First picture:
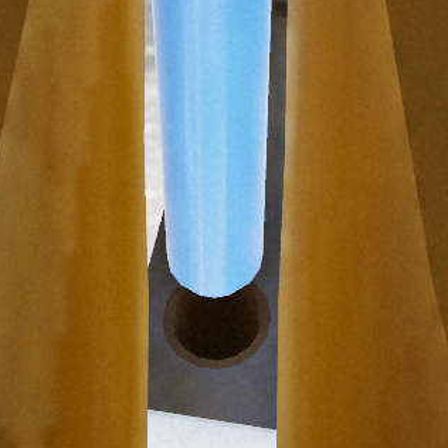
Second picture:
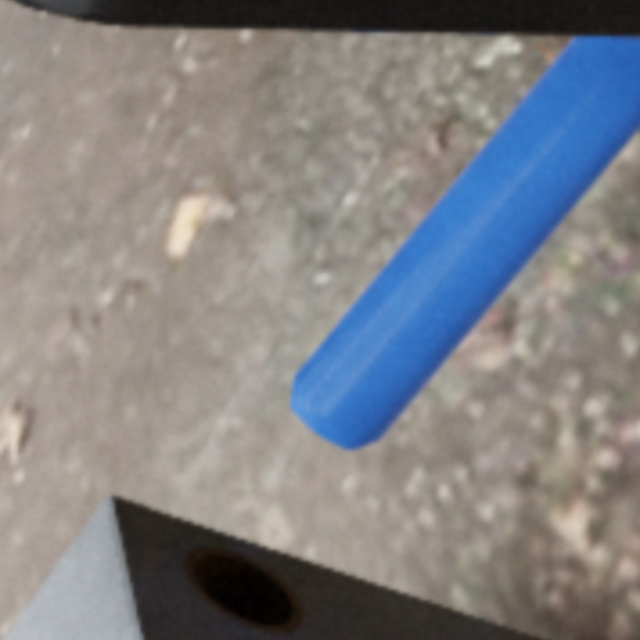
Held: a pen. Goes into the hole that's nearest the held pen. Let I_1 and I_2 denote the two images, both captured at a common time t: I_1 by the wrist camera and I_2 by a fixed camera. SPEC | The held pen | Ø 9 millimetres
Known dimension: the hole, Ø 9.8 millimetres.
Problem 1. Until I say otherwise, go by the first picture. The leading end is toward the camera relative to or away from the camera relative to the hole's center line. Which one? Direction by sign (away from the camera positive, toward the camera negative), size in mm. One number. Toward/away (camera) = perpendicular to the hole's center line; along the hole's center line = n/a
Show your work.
The first picture: leading end at (215, 266), hole at (216, 318)
The second picture: leading end at (324, 424), hole at (245, 589)
Let g be the gap along the axis, d the offset away from the first picture's camera, and s the offset to the right in the first picture
s ≈ 0.0 mm
In the first picture it looks 4.9 mm out along the axis: 0.47 g + 0.88 d = 4.9
In the second picture it looks 14.8 mm out along the axis: 0.9 g + 0.3 d - 0.32 s = 14.8
Solving: g = 17.7 mm, d = -3.9 mm
Final answer: -3.9

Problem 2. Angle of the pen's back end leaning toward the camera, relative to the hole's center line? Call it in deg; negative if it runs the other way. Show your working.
Leading end at (215, 266)
30 mm back along its center line: (212, 51)
If it were straight, that would be at (208, 70)
The difference has a component of 19.1 px away from the camera
At about 9.65 px/mm, that's 19.1 / 9.65 = 2.0 mm
Its back end leans asin(2.0 / 30) = 4° that way, so its leading end points toward the camera
Final answer: -4
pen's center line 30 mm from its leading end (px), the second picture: (544, 158)
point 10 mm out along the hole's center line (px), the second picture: (308, 503)
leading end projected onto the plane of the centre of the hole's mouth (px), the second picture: (207, 583)
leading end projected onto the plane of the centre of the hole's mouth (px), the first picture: (218, 351)

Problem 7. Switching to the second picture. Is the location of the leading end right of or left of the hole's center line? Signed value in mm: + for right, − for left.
-2.9

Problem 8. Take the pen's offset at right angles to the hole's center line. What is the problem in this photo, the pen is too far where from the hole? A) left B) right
A

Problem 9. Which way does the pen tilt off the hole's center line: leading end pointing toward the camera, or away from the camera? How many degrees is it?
toward, 2 deg
